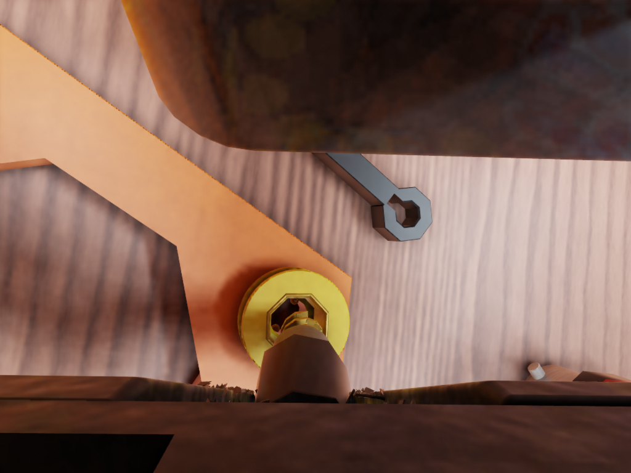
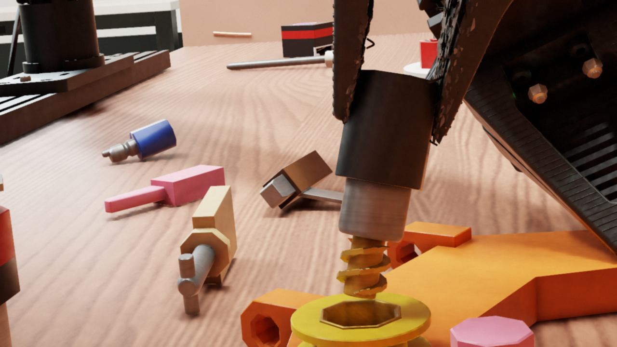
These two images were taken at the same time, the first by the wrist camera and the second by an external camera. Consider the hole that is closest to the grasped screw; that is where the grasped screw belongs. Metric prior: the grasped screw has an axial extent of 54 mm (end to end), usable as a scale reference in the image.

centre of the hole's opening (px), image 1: (297,325)
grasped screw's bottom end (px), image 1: (301,328)
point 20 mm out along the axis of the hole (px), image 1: (315,339)
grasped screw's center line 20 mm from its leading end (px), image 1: (301,360)
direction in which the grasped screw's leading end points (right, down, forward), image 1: [-0.03, -0.23, 0.97]
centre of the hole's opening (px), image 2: (360,312)
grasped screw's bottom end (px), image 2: (359,296)
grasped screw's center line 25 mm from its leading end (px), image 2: (377,194)
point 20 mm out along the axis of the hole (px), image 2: (355,233)
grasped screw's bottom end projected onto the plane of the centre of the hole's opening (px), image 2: (360,312)
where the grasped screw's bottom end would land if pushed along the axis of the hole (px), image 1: (298,325)

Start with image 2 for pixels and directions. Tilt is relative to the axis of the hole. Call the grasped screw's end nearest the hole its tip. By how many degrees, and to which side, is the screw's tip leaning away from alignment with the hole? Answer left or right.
14 degrees, left

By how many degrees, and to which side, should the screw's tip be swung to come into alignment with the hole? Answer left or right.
14 degrees, right

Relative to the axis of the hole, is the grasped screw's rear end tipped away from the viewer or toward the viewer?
away
